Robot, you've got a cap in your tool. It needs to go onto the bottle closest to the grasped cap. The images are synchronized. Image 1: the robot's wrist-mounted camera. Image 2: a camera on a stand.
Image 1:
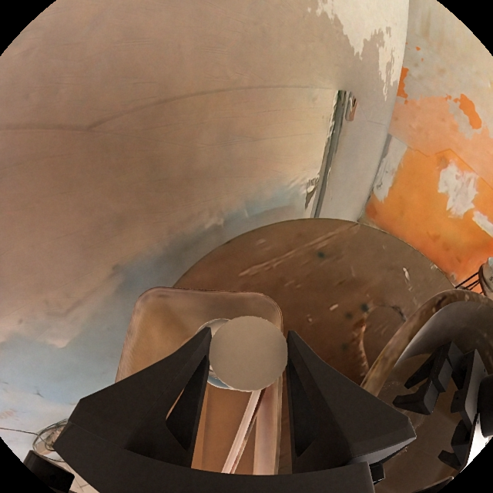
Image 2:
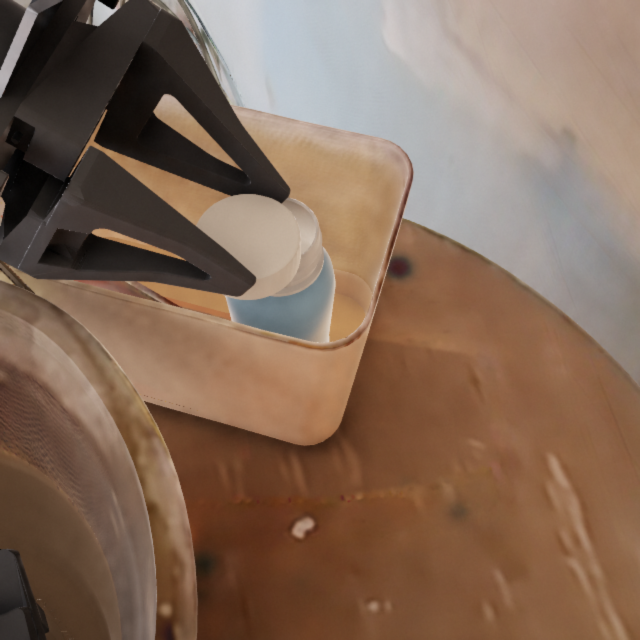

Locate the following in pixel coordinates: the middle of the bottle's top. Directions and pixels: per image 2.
(276, 228)
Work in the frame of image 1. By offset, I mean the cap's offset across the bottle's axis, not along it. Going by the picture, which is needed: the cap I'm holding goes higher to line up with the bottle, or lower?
higher
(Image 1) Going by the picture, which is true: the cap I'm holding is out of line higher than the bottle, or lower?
lower
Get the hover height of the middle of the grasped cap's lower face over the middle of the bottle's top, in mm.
1 mm
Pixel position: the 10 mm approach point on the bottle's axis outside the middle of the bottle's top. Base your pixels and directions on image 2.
(275, 213)
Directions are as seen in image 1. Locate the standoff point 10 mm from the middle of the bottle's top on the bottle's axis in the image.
(218, 341)
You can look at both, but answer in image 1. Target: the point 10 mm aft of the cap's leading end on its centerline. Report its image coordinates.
(248, 353)
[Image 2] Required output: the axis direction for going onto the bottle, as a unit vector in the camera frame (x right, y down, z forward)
[-0.01, 0.51, 0.86]
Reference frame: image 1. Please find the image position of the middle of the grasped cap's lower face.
(248, 356)
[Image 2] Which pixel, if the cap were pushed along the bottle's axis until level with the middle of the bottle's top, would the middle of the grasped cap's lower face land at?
(248, 257)
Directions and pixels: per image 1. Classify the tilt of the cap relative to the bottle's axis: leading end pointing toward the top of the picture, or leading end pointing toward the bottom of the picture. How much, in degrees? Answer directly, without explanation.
Down, 1°
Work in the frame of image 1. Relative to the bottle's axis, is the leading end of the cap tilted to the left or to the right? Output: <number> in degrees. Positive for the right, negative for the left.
-1
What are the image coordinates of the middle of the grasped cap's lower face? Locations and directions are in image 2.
(248, 255)
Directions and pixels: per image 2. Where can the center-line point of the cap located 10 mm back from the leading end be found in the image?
(247, 241)
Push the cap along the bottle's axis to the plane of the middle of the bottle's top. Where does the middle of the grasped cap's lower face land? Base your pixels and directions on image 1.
(248, 357)
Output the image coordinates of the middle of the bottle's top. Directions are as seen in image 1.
(220, 345)
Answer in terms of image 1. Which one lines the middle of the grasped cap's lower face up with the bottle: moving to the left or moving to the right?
Left
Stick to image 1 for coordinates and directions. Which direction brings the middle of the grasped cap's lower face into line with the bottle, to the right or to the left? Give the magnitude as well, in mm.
Left, 16 mm
